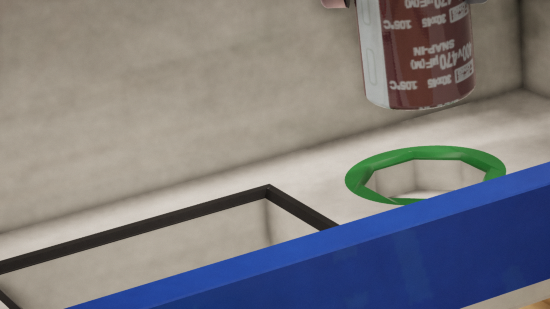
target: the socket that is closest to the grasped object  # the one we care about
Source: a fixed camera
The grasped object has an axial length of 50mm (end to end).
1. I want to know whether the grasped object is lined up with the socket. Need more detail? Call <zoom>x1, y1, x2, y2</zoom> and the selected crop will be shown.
<zoom>250, 0, 550, 300</zoom>
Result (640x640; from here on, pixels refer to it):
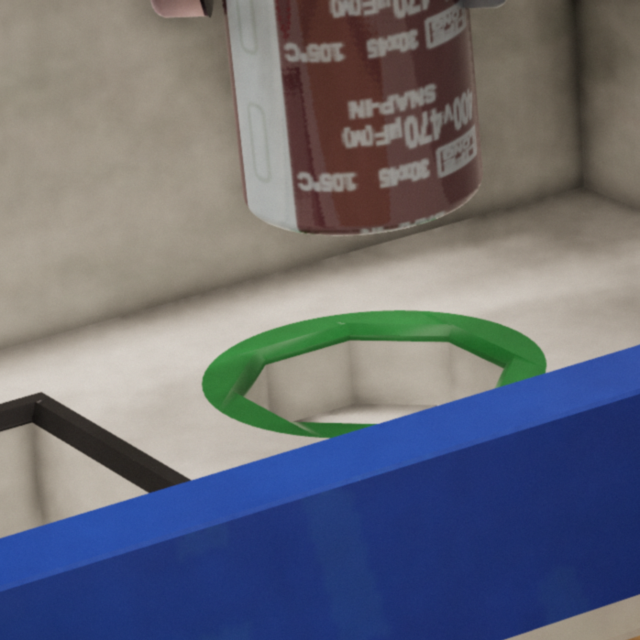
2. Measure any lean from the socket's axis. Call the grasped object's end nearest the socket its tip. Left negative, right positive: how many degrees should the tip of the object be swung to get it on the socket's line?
-2°
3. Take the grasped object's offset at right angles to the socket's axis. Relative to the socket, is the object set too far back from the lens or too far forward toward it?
Too far back from the lens, 4.0 mm.
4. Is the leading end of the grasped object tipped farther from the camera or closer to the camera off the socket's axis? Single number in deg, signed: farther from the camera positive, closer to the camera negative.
2
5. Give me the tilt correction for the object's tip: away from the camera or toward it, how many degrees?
Toward the camera, 2°
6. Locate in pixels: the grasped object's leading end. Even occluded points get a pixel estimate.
(363, 194)
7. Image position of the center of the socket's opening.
(372, 372)
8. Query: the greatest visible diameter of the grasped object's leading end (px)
240
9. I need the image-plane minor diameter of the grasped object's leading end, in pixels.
86
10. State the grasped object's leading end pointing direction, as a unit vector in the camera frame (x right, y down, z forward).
[0.12, 0.92, 0.38]
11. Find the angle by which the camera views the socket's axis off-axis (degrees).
68
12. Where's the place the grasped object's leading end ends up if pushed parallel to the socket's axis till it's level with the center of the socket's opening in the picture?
(374, 360)
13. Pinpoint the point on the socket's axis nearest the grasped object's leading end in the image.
(361, 205)
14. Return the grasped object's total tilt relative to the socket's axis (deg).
3
